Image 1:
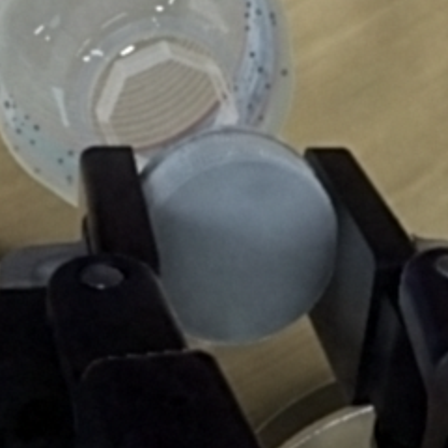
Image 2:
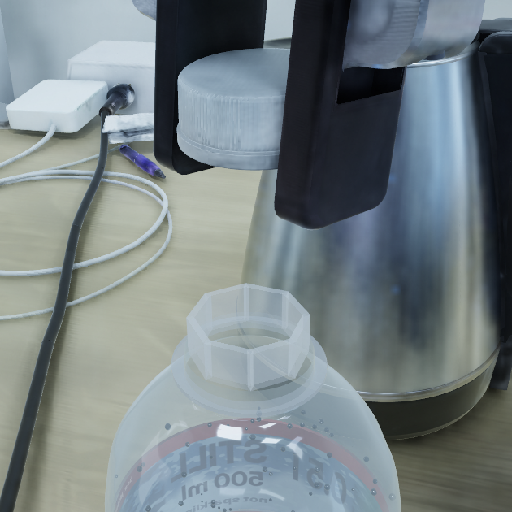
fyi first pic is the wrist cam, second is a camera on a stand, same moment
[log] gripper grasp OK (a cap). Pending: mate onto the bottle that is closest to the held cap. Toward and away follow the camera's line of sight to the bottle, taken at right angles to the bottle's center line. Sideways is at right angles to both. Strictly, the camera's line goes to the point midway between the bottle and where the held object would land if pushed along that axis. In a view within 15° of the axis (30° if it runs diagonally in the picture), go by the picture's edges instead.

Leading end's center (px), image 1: (223,223)
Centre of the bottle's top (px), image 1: (169,119)
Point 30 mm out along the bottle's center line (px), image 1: (198,170)
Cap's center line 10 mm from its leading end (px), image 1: (237,247)
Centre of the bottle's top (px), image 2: (247,316)
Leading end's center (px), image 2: (258,137)
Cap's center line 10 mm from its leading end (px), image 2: (258,82)
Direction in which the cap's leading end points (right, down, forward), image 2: [0.07, 0.86, 0.51]
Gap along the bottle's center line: 33 mm
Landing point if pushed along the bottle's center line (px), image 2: (259,295)
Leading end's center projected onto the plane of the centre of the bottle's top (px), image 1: (188,158)
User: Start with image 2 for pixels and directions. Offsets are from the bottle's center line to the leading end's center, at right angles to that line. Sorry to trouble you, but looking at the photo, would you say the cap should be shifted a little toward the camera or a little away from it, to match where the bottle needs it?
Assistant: toward
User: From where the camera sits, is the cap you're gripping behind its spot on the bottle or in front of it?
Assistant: Behind
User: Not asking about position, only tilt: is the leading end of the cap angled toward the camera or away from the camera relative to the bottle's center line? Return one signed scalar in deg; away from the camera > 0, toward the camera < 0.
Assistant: 0
